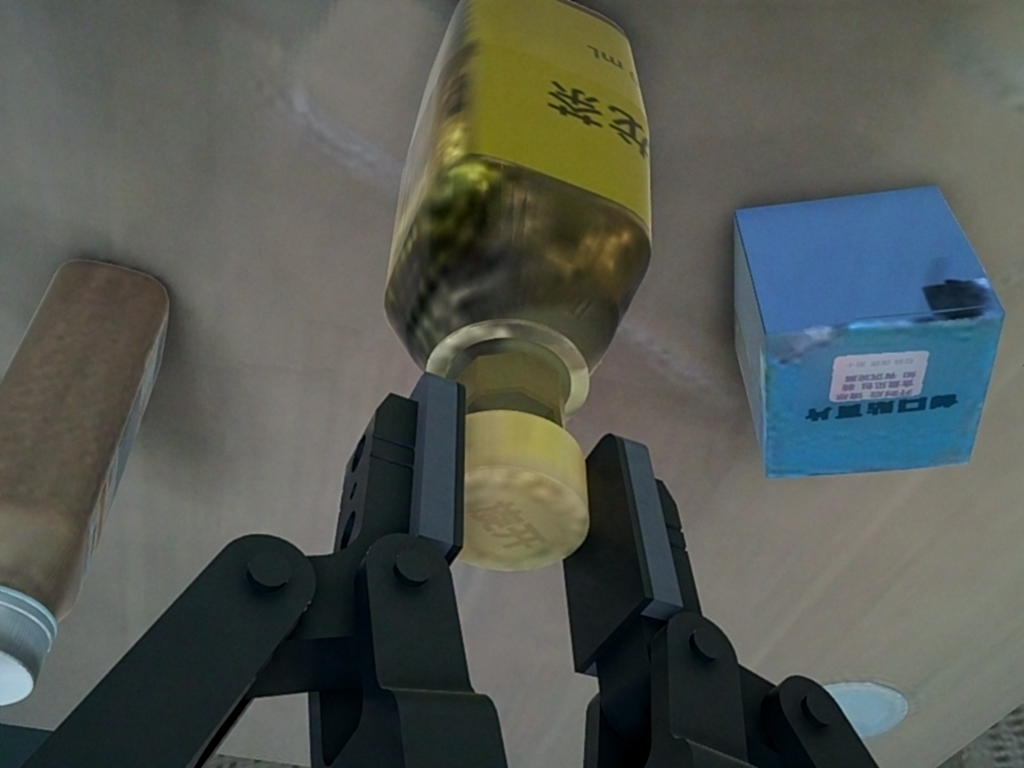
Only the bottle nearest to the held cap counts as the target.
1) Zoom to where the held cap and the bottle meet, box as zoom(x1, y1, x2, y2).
zoom(360, 140, 750, 530)
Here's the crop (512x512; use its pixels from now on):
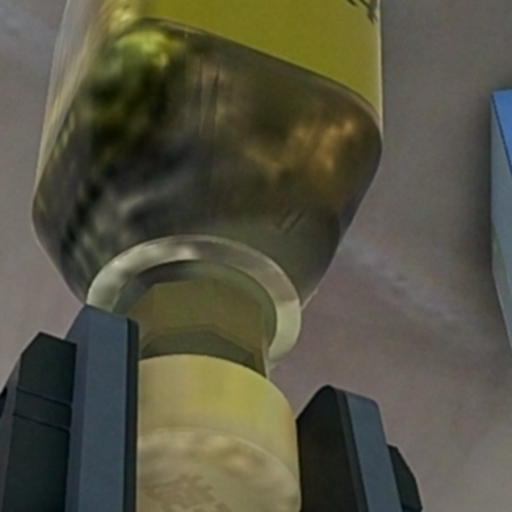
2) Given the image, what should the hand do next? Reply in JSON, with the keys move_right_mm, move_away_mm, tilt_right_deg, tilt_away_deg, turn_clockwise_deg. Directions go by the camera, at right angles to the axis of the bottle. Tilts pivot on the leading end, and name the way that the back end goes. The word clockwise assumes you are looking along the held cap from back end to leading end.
{"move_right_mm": 0.6, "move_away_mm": 14.9, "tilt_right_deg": 0, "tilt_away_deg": -2, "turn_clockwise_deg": 0}
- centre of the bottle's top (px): (193, 377)
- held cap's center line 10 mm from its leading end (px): (185, 480)
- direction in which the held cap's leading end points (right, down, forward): [0.03, -0.71, 0.70]
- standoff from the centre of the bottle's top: 22.8 mm
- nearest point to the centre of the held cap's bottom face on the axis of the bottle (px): (188, 490)
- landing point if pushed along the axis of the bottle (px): (193, 309)
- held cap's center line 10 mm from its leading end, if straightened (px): (184, 479)
